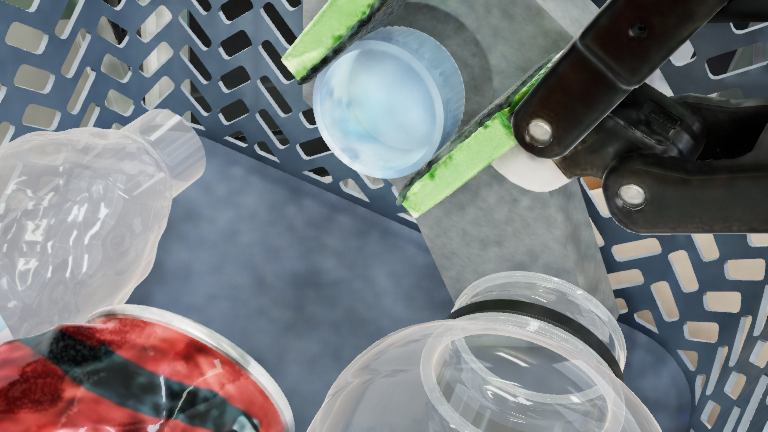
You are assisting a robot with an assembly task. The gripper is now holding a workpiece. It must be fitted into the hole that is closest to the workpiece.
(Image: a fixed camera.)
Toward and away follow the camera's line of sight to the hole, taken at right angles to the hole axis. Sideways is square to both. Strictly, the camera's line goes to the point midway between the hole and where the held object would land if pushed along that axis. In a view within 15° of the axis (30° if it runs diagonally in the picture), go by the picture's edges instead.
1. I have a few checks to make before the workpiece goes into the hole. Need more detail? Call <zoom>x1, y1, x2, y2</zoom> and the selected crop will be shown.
<zoom>300, 0, 570, 270</zoom>
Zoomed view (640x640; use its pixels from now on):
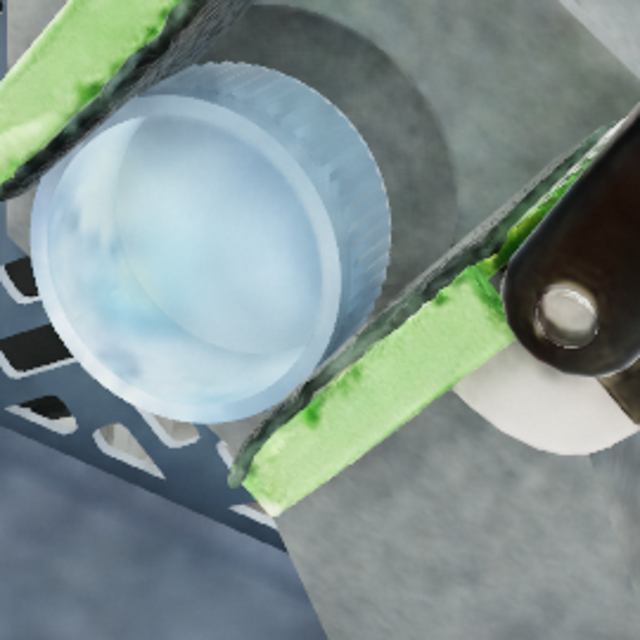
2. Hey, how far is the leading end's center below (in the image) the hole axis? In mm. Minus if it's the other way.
0.0
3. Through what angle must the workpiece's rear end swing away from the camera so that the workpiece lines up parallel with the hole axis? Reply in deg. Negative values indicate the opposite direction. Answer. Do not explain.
+12.1
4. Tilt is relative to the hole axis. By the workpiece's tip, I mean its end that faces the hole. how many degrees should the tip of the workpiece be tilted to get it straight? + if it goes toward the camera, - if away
+12.1°
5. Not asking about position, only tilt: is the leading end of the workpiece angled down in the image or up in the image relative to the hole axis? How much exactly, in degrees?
down, 3.8°
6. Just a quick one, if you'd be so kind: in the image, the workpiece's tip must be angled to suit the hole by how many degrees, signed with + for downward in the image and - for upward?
-3.8°
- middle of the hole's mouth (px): (294, 173)
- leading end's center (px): (249, 215)
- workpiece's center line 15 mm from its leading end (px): (186, 260)
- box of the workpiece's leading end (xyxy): [111, 61, 396, 359]
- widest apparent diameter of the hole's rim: 354 px
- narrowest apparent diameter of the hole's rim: 281 px
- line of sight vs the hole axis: 37.7°
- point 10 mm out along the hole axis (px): (247, 218)
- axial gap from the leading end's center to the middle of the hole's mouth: 9.7 mm
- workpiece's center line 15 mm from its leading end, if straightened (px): (173, 287)
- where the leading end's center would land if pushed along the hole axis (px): (295, 172)
